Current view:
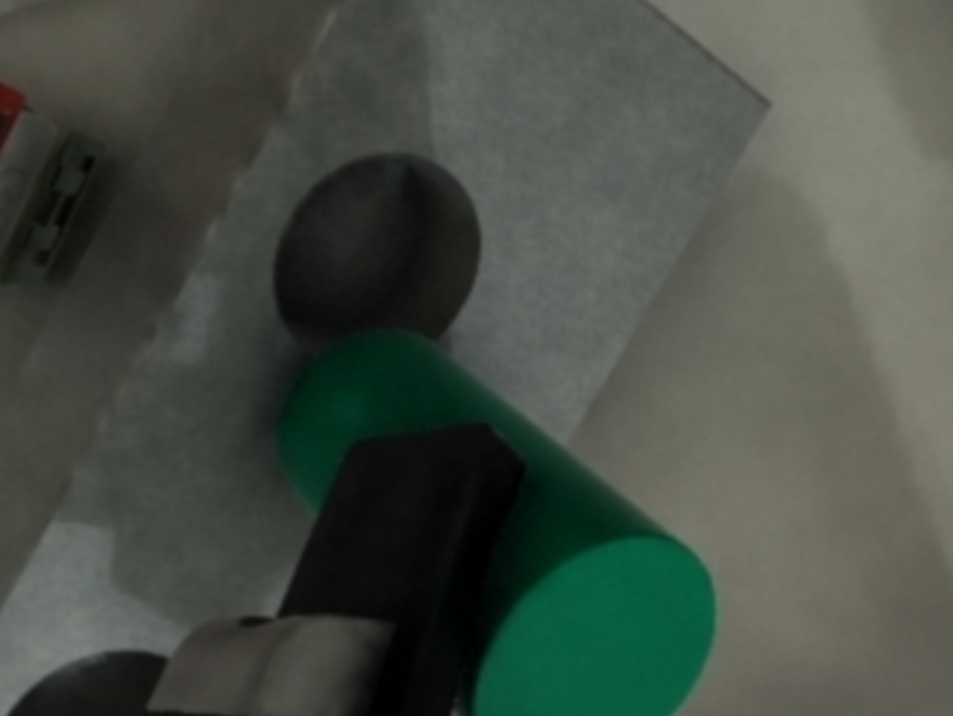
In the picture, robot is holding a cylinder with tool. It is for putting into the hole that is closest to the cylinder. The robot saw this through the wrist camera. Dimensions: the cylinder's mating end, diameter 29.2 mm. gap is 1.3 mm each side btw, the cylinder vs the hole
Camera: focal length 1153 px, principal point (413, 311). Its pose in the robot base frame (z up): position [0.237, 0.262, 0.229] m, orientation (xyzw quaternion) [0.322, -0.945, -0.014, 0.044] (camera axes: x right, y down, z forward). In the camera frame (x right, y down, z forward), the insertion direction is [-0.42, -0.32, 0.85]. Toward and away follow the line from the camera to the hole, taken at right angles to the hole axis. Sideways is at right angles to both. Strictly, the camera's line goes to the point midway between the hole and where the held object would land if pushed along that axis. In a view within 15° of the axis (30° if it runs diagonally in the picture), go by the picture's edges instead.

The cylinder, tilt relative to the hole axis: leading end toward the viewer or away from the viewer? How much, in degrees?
Away, 1 degree
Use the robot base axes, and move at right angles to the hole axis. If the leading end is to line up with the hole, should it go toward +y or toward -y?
-y
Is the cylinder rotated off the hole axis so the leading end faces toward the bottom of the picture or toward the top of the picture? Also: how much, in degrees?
Up, 1 degree
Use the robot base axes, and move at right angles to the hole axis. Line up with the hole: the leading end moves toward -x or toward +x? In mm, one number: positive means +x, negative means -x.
11.9
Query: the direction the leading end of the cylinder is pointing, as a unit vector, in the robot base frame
[0.44, -0.02, -0.90]
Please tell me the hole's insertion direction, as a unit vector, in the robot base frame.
[0.45, 0.00, -0.89]
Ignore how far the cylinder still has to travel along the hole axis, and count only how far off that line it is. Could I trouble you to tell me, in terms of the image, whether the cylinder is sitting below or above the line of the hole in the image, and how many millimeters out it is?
Below, 17.5 mm
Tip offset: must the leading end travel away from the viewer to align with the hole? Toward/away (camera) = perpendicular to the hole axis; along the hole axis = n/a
No
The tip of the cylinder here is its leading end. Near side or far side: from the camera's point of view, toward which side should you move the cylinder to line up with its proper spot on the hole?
Near side
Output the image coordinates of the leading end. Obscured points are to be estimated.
(370, 420)
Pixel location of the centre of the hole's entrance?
(380, 264)
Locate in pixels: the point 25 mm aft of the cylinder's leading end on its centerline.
(445, 503)
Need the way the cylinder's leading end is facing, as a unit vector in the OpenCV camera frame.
[-0.41, -0.34, 0.85]
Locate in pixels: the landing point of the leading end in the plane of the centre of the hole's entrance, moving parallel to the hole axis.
(365, 415)
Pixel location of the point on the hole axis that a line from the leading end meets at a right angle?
(386, 268)
